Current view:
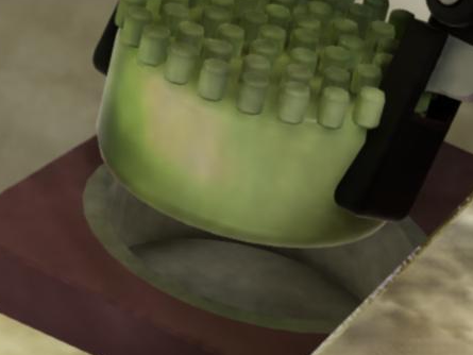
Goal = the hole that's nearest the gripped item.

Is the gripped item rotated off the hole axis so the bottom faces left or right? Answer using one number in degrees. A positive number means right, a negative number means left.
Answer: 0
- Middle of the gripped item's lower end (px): [244, 179]
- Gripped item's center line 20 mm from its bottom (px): [267, 88]
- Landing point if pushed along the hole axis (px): [234, 219]
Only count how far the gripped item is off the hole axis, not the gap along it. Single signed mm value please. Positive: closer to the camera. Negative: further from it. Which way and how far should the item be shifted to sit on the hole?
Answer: 2.3
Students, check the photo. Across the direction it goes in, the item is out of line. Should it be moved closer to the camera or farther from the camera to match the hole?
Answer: Closer
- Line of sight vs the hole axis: 62 degrees
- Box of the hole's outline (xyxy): [107, 152, 417, 320]
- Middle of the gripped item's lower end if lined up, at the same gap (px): [273, 192]
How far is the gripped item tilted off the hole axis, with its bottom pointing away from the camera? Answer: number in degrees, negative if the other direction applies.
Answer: -1
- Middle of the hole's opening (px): [263, 232]
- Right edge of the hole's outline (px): [418, 273]
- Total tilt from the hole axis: 2 degrees
